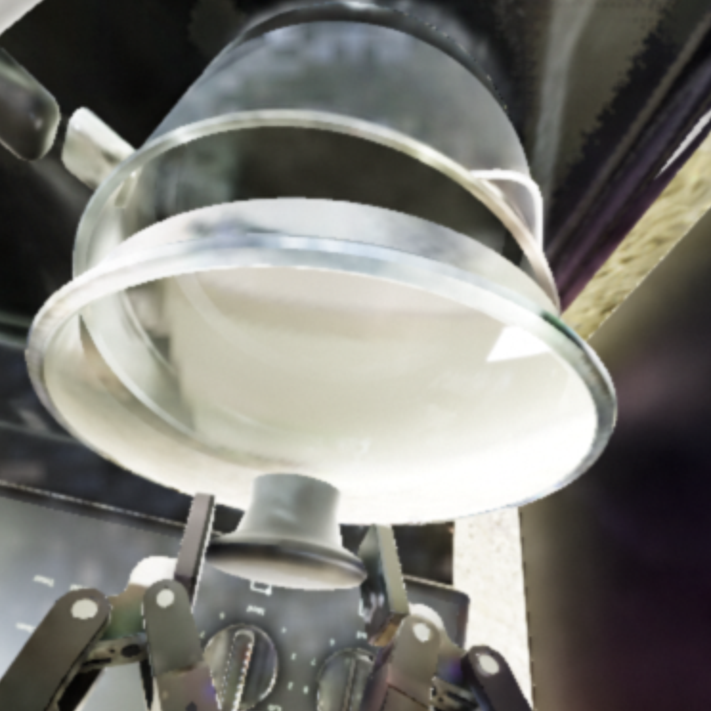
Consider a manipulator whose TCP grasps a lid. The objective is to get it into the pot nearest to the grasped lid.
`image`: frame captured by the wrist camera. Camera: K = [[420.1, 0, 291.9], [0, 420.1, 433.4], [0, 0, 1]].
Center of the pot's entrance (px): (297, 375)
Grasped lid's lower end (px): (311, 403)
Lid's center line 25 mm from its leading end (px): (304, 455)
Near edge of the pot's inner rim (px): (350, 130)
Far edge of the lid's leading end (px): (288, 478)
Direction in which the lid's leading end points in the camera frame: [0.13, -0.89, 0.44]
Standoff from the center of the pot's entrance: 13.8 mm
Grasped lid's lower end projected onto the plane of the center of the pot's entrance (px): (316, 379)
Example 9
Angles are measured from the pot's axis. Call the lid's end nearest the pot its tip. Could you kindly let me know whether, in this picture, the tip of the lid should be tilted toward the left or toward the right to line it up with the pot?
The tip should be tilted toward the right.
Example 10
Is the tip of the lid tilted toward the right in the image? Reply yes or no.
no
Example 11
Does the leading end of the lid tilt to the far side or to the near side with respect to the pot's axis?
Near side
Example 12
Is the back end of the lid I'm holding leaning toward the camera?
No.
